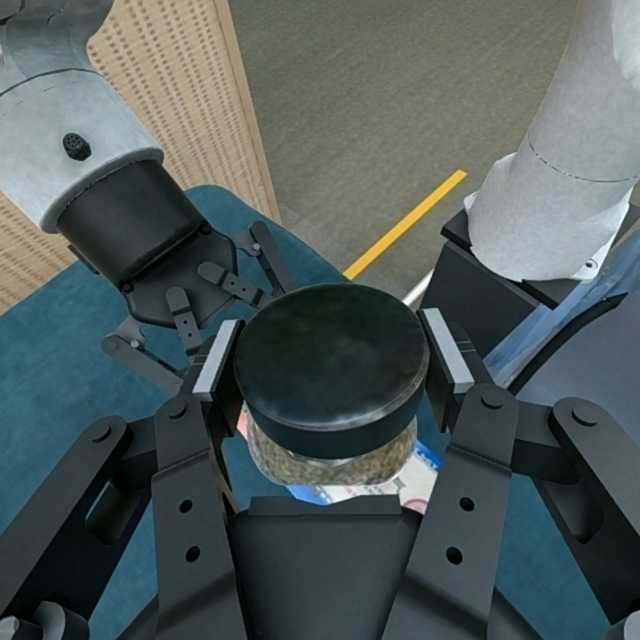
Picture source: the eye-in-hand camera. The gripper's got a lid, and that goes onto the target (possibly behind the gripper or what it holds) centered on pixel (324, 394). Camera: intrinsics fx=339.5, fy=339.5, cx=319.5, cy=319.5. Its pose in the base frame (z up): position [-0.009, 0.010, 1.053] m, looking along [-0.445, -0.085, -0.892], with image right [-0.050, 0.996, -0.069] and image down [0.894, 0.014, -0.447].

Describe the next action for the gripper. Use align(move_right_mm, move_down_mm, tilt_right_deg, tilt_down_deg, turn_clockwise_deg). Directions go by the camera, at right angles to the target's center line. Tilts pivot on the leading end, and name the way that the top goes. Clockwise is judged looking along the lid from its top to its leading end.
align(-4.6, 1.3, 3, 21, 0)

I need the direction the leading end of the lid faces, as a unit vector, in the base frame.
[0.35, 0.06, -0.93]

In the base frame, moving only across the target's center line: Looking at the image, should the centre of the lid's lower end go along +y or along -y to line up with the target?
-y

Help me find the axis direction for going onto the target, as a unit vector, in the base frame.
[0.00, 0.00, -1.00]

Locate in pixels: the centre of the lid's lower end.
(333, 376)

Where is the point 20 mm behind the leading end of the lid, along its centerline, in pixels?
(328, 339)

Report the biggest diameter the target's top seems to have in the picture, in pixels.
135 px

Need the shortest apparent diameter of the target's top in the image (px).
132 px

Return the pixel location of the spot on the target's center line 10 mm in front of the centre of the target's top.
(323, 388)

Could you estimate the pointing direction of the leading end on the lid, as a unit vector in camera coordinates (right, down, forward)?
[0.11, 0.73, 0.67]

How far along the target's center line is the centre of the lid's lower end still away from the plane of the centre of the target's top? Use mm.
Unclear when looking along the axis: roughly 19 to 35 mm. A side view would help.

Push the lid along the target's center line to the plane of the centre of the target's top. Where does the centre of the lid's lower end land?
(335, 391)
